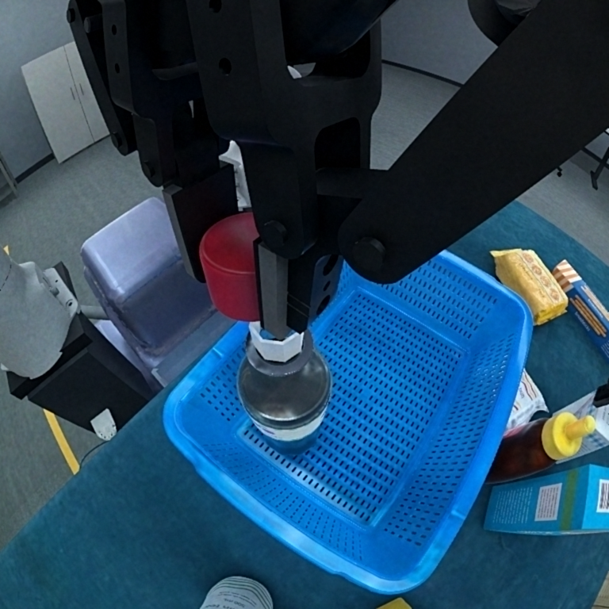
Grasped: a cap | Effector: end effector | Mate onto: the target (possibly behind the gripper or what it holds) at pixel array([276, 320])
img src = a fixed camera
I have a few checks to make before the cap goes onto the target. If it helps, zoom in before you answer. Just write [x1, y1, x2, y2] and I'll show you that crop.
[110, 180, 330, 400]
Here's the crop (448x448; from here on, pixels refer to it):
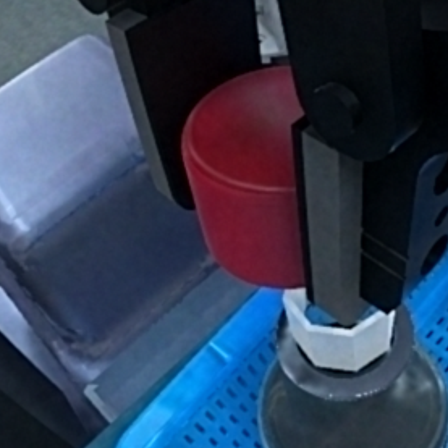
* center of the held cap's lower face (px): (291, 216)
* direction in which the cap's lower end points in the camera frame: [-0.05, 0.62, 0.78]
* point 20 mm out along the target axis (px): (332, 229)
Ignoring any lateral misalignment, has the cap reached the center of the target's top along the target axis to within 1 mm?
no
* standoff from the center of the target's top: 31.7 mm
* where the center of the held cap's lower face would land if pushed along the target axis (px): (310, 311)
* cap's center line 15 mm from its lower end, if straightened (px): (279, 154)
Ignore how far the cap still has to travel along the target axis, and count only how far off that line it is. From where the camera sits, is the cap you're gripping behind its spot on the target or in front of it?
In front
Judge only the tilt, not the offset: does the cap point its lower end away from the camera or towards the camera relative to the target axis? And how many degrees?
3 deg towards
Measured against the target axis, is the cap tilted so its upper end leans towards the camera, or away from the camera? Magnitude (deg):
3 deg away
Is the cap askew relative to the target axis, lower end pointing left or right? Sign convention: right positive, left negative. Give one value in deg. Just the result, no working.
-3
